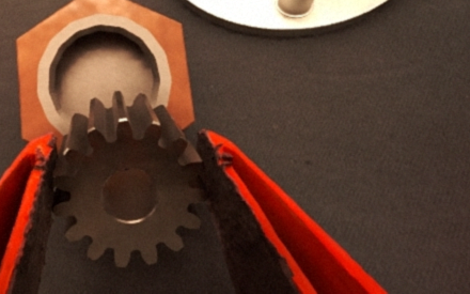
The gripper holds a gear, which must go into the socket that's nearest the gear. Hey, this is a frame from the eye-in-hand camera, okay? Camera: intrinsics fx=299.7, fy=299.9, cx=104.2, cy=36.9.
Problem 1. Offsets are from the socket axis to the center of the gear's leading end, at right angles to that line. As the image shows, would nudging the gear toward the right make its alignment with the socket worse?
Yes

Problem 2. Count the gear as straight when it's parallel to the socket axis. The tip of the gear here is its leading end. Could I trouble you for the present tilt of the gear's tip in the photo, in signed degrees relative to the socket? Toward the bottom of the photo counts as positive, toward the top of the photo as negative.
-14°

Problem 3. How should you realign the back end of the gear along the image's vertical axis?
Tilt it up

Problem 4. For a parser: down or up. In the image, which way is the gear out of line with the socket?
down

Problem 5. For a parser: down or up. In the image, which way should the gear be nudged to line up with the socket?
up
